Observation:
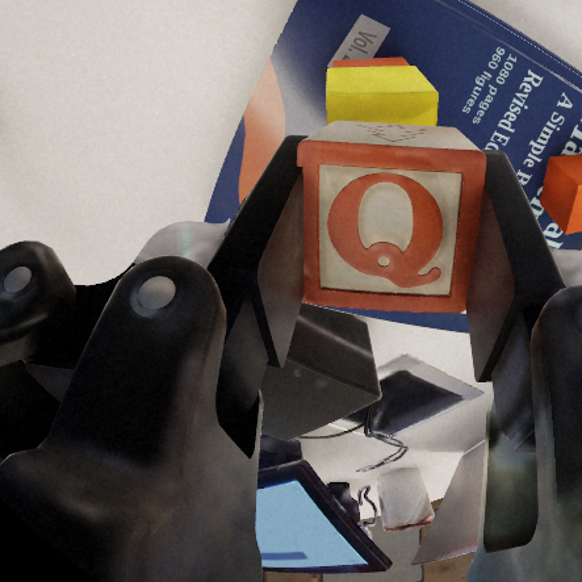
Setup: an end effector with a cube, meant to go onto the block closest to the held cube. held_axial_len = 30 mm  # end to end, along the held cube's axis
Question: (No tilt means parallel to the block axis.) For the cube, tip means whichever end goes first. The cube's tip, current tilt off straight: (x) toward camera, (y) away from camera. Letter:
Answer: y
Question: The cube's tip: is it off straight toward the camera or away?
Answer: Away, by 18.3°.
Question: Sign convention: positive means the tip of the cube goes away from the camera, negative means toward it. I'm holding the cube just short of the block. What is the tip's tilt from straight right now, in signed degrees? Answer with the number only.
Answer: 18.3
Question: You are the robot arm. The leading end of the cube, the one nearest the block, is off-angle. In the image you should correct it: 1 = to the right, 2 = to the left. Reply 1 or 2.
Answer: 2
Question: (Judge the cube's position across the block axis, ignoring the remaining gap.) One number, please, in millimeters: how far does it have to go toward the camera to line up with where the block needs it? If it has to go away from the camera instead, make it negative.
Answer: +2.4 mm
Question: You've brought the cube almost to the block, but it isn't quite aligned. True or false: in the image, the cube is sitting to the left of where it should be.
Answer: True
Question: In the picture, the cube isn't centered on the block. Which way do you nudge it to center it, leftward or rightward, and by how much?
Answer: Rightward, 0.8 mm
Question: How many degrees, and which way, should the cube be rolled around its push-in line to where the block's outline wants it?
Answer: 3.5° counterclockwise.
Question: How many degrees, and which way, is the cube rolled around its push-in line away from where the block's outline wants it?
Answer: 3.5° clockwise.
